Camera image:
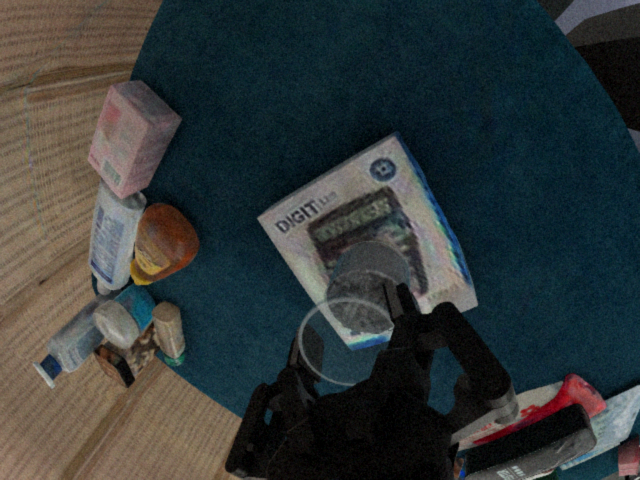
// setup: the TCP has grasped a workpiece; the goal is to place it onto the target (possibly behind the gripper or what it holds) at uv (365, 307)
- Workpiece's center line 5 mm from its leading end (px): [349, 344]
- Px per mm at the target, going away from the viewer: 1.1
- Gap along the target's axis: 31.7 mm
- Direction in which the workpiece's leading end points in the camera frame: [0.21, -0.20, 0.96]
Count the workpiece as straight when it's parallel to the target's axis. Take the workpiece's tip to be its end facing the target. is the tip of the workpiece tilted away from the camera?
yes
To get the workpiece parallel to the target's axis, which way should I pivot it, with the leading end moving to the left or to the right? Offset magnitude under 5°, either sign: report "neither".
neither
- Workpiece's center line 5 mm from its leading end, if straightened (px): [349, 346]
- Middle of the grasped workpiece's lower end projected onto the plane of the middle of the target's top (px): [359, 305]
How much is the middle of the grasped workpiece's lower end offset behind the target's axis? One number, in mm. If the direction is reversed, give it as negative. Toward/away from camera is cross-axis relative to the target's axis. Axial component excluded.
-0.1
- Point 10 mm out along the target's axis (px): [363, 317]
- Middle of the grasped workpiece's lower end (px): [350, 339]
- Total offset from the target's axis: 4.0 mm
